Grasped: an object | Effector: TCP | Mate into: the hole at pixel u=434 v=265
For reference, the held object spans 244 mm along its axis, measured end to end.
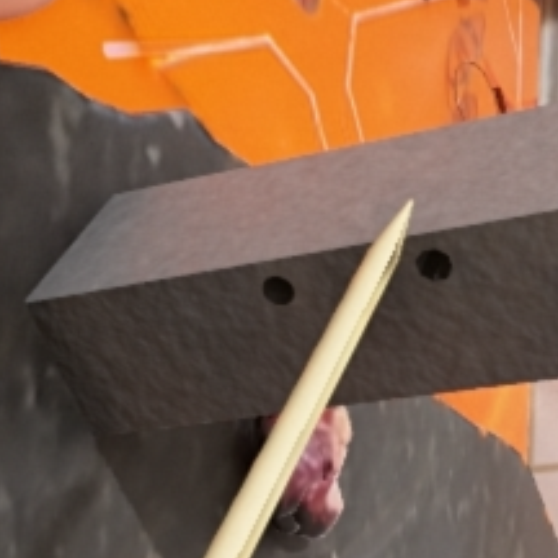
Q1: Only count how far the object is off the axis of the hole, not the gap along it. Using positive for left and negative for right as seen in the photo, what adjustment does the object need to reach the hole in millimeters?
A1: -8 mm

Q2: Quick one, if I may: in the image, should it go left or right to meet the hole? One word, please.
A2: right

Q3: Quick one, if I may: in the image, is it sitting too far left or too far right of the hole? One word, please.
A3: left

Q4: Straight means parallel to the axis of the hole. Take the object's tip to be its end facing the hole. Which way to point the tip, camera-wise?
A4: Away from the camera.

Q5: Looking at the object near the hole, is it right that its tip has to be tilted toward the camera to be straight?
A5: No

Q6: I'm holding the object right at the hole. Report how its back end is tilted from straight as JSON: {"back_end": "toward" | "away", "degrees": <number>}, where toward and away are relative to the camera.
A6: {"back_end": "away", "degrees": 5}

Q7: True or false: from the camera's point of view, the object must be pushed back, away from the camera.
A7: True
